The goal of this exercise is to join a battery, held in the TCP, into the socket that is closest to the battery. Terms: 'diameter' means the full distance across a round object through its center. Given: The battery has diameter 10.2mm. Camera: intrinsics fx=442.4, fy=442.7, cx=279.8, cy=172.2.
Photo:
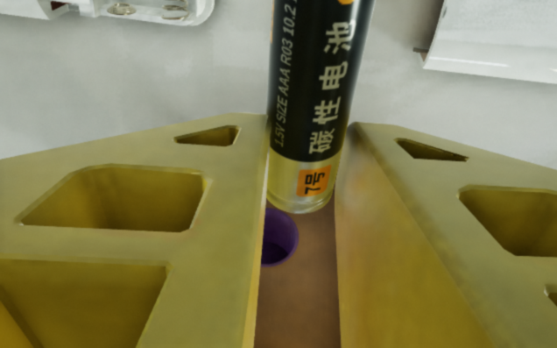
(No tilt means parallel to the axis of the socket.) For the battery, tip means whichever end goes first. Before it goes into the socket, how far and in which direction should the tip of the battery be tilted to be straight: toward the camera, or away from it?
9° away from the camera

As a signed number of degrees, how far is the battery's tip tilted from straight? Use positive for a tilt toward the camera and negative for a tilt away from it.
+9°

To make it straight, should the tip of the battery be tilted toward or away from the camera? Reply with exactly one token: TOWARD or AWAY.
AWAY

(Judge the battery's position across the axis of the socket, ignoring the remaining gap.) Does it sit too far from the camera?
No.

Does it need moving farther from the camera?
Yes.

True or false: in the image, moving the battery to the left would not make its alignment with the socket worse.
True

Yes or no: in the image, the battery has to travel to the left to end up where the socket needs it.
Yes

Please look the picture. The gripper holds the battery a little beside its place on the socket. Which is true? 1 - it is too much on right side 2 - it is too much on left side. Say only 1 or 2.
1
